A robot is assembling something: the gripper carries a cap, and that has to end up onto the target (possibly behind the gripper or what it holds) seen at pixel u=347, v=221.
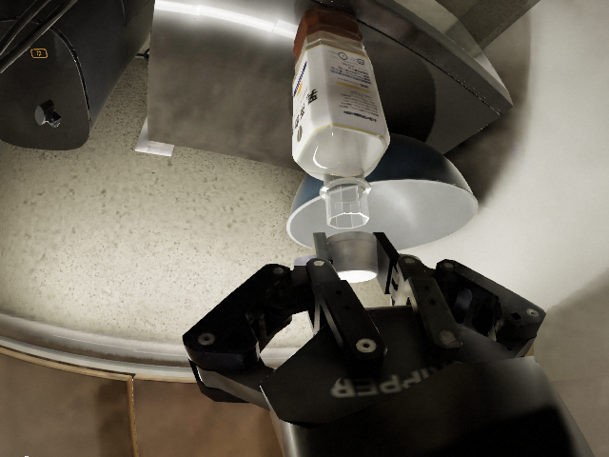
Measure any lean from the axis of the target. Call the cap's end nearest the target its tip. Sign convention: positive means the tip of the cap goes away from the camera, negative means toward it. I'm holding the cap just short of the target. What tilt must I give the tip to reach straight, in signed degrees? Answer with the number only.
-4

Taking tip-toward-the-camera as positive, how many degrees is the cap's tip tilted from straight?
-4 degrees
